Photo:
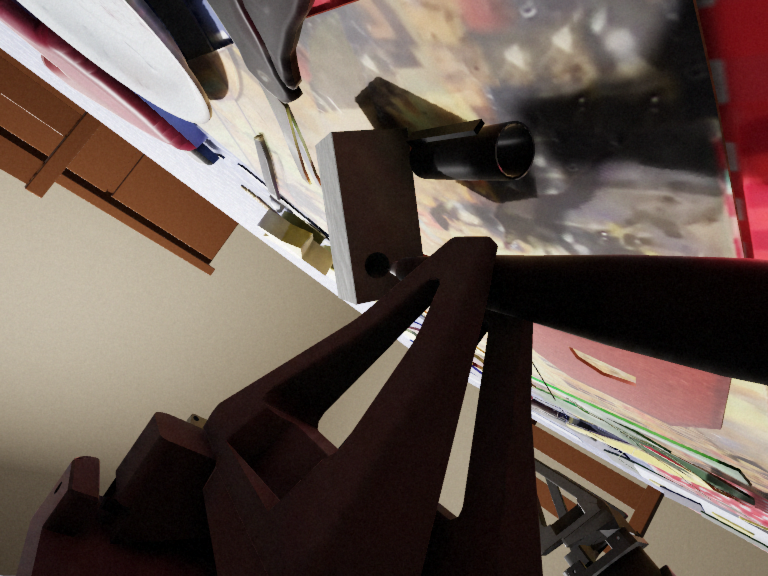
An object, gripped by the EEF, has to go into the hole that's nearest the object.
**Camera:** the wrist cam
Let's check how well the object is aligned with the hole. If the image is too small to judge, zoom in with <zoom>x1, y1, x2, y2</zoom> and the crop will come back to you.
<zoom>320, 230, 420, 330</zoom>
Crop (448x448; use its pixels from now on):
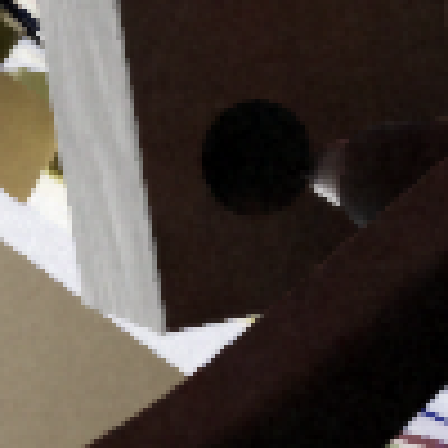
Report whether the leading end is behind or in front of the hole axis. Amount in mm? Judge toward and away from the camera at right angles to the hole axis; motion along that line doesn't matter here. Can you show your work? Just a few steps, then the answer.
Leading end at (303, 165), hole at (257, 158)
Gap along the axis ≈ 2.3 mm
Pushed straight in, it lands at (292, 164)
Its miss has a component of 35.3 px away from the viewer
Scale that way ≈ 11.92 px/mm
Offset = 35.3 / 11.92 = 3.0 mm
Answer: behind, 3.0 mm
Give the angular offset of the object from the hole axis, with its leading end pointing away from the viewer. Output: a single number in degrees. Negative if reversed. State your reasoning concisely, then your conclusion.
If it were straight, the object would be seen about 23° from end-on
It's seen about 30° from end-on
Its tail end leans 30 - 23 = 7° away from the viewer, so its leading end points toward the viewer
Answer: -7
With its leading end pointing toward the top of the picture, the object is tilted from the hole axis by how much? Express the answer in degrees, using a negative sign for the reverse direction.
+1
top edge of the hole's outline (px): (264, 99)
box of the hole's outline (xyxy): [201, 99, 311, 217]
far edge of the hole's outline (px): (311, 165)
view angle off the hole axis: 21°
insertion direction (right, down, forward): [-0.37, -0.09, 0.92]
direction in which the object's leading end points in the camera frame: [-0.49, -0.11, 0.87]
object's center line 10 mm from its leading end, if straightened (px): (355, 171)
